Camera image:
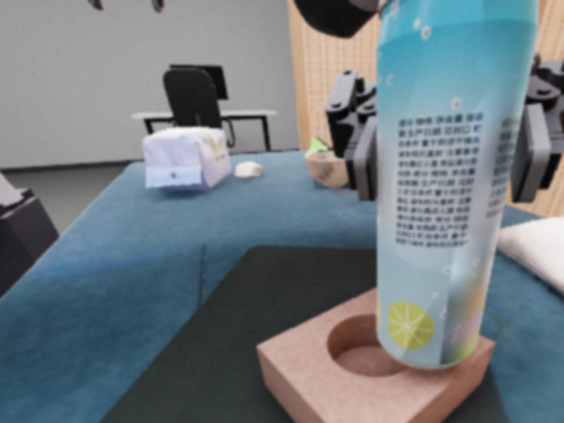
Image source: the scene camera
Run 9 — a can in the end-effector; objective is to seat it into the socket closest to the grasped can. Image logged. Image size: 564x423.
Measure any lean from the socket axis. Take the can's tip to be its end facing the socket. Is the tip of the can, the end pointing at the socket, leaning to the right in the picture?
Yes
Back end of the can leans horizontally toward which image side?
Left
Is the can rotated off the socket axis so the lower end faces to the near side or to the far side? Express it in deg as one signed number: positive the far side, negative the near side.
-4.2
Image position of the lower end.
[424, 342]
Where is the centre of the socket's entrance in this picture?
[373, 341]
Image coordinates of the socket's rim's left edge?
[328, 335]
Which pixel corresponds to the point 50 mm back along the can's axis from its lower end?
[431, 263]
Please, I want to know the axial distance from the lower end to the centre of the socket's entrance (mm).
4.4 mm
